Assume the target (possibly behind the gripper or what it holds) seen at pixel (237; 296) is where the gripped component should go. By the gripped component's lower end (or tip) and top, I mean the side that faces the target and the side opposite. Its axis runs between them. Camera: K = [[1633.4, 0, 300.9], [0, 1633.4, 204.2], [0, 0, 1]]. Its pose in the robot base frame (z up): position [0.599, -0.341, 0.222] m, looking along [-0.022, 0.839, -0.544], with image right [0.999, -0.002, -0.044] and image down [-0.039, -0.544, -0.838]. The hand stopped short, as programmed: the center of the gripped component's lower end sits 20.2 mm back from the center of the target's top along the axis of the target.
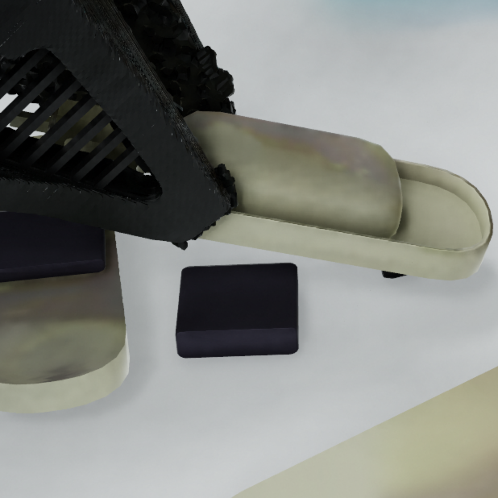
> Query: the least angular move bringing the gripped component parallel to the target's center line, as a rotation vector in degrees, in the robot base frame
[-2, -16, 0]
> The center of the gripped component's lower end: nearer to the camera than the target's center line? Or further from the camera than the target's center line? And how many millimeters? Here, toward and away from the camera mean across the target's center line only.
Further, 7.1 mm
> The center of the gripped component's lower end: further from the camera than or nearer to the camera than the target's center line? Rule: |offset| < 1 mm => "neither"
Further
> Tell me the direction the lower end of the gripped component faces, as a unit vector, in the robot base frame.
[-0.27, 0.03, -0.96]
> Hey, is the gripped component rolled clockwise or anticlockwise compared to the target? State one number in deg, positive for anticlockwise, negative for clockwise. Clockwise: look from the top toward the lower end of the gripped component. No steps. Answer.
1
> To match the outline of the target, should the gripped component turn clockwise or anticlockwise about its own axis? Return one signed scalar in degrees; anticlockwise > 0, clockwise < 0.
-1
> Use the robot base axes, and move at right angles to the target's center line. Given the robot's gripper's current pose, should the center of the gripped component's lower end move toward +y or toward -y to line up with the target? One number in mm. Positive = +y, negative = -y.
-7.3
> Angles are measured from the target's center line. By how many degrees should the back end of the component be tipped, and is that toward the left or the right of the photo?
16°, toward the left.
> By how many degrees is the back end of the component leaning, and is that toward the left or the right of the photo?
16°, toward the right.
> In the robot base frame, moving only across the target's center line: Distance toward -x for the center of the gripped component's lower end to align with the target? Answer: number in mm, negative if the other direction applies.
3.2
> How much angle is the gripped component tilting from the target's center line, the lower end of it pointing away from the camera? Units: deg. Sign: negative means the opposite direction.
3
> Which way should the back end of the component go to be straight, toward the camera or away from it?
Away from the camera, by 3°.
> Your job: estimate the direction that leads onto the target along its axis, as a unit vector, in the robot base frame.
[0.00, 0.00, -1.00]
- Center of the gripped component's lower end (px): (247, 201)
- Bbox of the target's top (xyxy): [173, 261, 298, 333]
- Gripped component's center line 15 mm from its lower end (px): (262, 145)
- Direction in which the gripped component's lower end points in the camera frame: [-0.23, 0.80, 0.56]
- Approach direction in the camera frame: [0.04, 0.84, 0.54]
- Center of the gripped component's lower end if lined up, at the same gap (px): (231, 220)
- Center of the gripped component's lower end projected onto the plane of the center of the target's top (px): (253, 276)
